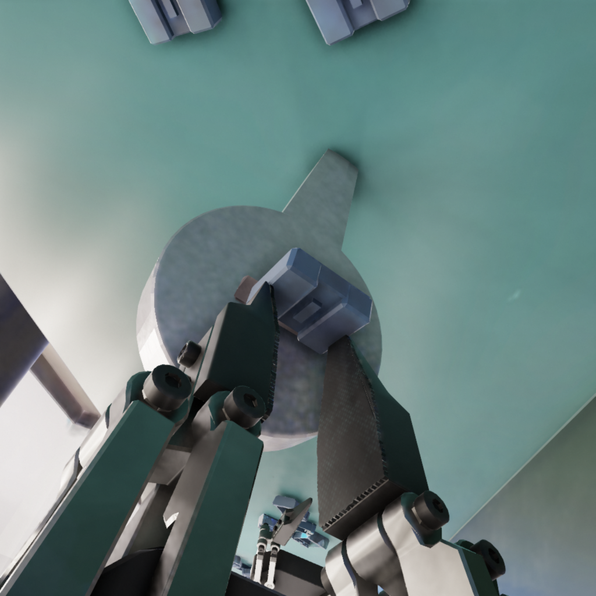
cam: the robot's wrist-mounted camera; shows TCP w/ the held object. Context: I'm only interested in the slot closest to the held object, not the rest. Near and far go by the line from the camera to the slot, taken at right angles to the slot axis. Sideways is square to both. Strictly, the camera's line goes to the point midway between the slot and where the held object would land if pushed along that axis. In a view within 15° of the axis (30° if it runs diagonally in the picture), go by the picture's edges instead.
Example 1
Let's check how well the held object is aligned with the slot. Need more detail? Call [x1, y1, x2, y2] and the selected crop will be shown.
[180, 210, 390, 420]
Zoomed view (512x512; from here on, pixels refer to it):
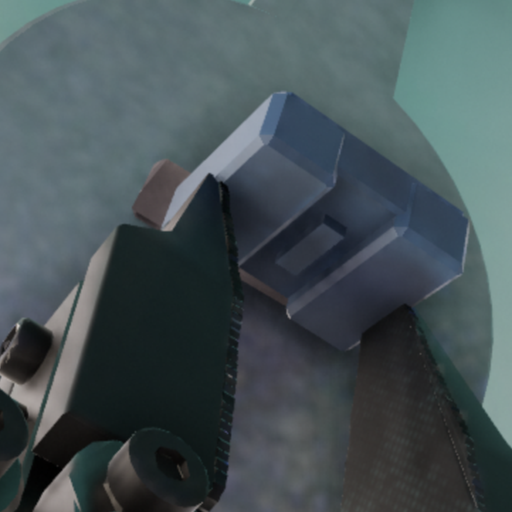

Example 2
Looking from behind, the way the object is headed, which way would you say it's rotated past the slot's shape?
Counterclockwise.

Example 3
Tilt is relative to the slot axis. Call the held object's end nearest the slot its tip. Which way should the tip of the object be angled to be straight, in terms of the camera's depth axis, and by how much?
Away from the camera, 9°

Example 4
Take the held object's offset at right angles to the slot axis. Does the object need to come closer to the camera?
No.

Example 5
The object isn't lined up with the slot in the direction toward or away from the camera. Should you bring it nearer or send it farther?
Farther

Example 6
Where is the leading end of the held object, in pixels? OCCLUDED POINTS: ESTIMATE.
[260, 271]

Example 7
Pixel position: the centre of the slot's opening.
[243, 242]

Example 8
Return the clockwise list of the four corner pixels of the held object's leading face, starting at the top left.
[175, 183], [357, 300], [344, 358], [153, 238]

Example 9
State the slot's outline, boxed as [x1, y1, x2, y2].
[128, 154, 348, 330]

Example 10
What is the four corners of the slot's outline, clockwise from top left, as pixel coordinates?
[159, 154], [348, 269], [327, 330], [128, 213]

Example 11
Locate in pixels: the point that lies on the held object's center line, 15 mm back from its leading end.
[329, 214]

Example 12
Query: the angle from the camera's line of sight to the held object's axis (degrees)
45

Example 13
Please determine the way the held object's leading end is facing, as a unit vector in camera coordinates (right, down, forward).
[-0.57, 0.48, 0.67]

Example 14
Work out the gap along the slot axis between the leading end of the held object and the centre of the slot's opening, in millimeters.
3.0

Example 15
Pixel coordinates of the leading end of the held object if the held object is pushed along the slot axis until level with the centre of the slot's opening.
[250, 280]
